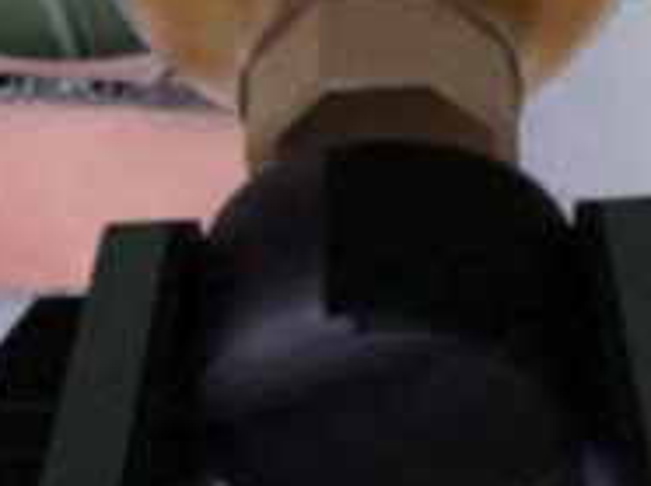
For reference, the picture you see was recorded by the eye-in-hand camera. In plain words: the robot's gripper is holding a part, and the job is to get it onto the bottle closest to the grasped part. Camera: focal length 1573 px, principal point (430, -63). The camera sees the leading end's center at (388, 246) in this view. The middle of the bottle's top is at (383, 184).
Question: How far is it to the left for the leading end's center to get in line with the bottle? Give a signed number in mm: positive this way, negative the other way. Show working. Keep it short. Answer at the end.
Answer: Leading end at (388, 246), bottle at (383, 184)
Gap along the axis ≈ 7.9 mm
Pushed straight on, it lands at (386, 181)
Its miss has a component of 2.9 px to the right
Scale that way ≈ 11.79 px/mm
Offset = 2.9 / 11.79 = 0.2 mm
Answer: +0.2

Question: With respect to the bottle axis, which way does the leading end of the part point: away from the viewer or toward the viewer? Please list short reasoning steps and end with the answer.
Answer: Leading end at (388, 246)
10 mm back along its center line: (391, 352)
If it were straight, that would be at (392, 337)
The difference has a component of 16.3 px away from the viewer
At about 9.46 px/mm, that's 16.3 / 9.46 = 1.7 mm
Its back end leans asin(1.7 / 10) = 10° that way, so its leading end points toward the viewer
Answer: toward

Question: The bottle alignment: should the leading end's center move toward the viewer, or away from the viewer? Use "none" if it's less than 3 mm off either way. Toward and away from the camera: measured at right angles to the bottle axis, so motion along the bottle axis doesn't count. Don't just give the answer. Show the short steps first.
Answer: Leading end at (388, 246), bottle at (383, 184)
Gap along the axis ≈ 7.9 mm
Pushed straight on, it lands at (386, 181)
Its miss has a component of 2.4 px toward the viewer
Scale that way ≈ 9.05 px/mm
Offset = 2.4 / 9.05 = 0.3 mm
Answer: none
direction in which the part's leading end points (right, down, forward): [-0.04, -0.66, 0.75]
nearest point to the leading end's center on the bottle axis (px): (385, 248)
